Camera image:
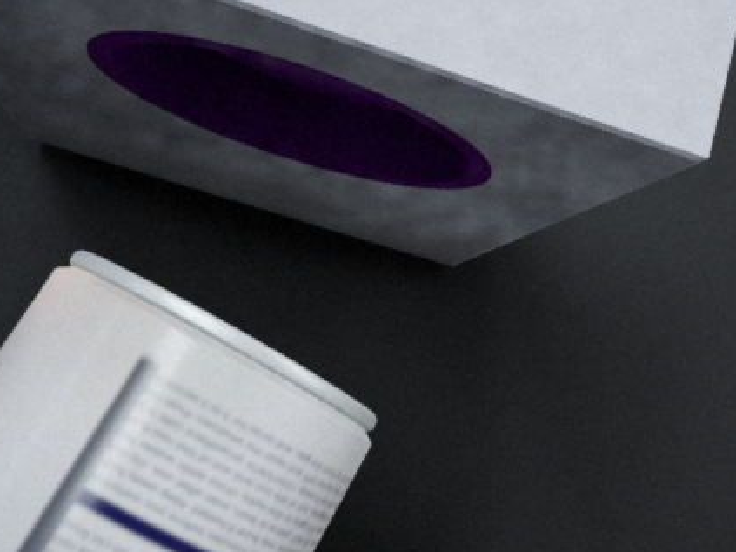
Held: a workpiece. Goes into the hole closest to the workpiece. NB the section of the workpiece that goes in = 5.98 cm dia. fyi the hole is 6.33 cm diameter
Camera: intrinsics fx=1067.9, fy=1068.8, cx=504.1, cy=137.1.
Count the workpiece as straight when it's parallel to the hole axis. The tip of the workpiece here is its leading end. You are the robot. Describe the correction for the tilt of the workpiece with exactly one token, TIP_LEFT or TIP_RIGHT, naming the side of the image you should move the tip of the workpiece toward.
TIP_LEFT
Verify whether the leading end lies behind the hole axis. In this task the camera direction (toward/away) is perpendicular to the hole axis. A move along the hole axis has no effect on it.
yes
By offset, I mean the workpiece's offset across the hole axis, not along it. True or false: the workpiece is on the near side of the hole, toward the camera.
False
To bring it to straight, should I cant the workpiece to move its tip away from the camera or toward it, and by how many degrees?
Tip toward the camera, 2°
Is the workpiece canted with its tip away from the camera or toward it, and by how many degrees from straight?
Tip away from the camera, 2°
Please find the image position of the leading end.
[230, 335]
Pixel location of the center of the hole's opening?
[293, 120]
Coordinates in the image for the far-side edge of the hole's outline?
[283, 153]
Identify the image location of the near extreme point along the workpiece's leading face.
[235, 326]
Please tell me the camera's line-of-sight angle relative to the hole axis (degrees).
77°
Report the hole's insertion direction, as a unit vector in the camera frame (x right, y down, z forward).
[0.26, -0.93, 0.26]
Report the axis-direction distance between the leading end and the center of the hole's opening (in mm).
37.7 mm
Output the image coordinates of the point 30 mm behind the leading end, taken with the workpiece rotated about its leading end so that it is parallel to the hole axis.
[170, 516]
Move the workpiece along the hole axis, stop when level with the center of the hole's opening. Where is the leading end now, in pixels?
[298, 130]
